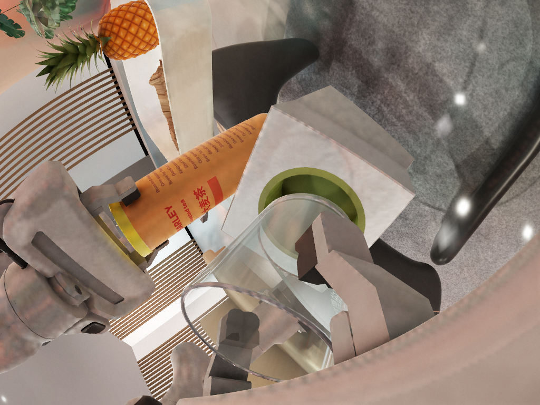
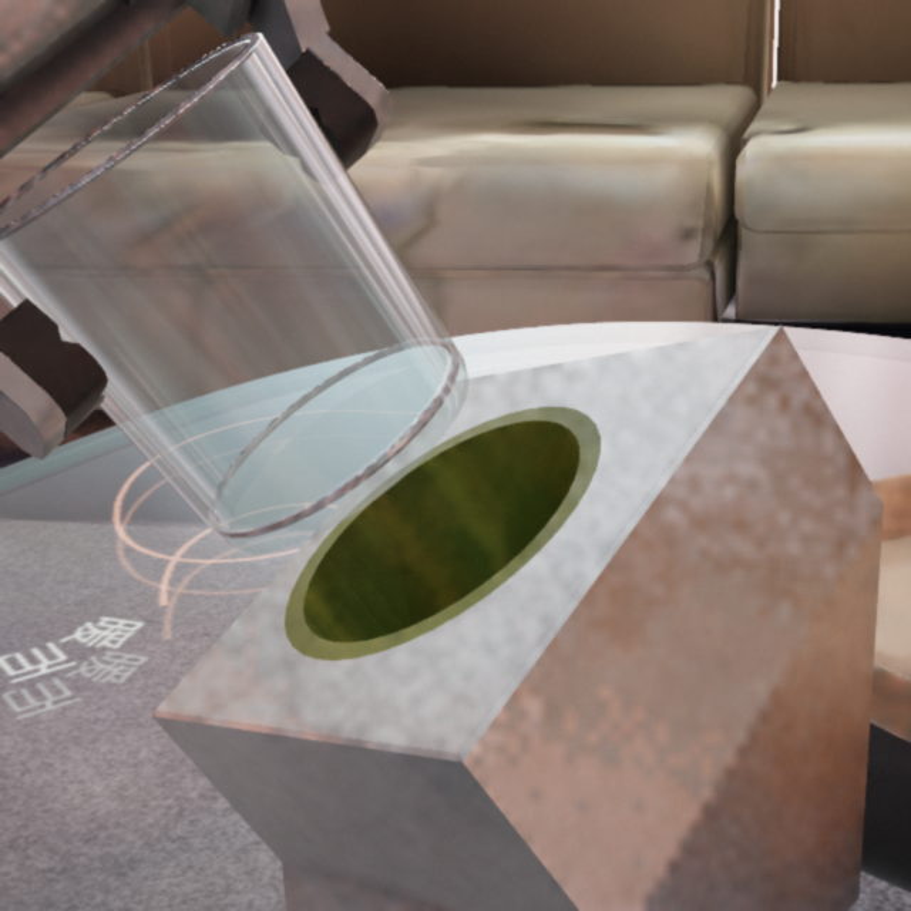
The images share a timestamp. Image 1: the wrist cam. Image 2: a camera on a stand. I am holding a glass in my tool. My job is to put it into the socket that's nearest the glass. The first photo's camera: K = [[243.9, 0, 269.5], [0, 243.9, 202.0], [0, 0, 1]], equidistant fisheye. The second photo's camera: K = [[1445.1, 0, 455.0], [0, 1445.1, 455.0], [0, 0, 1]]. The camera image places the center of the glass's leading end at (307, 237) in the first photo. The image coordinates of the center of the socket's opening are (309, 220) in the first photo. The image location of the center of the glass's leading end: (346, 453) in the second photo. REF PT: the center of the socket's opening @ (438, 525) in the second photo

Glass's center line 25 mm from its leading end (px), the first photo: (293, 266)
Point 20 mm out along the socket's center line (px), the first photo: (300, 238)
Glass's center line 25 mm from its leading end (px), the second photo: (267, 348)
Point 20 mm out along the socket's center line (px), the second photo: (380, 446)
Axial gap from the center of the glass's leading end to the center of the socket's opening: 0.0231 m
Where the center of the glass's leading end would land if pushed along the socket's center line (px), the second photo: (414, 544)
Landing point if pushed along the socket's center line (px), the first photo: (316, 217)
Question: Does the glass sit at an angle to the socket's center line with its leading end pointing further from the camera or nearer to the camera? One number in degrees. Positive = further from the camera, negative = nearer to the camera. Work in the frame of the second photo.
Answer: 0.5
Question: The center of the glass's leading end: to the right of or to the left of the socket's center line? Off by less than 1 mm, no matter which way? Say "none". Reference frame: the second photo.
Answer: Left
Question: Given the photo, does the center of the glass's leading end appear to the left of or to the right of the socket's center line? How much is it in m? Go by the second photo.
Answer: Left, 0.0058 m
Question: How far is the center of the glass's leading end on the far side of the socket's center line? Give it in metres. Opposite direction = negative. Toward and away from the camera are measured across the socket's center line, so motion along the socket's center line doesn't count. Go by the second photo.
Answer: -0.0006
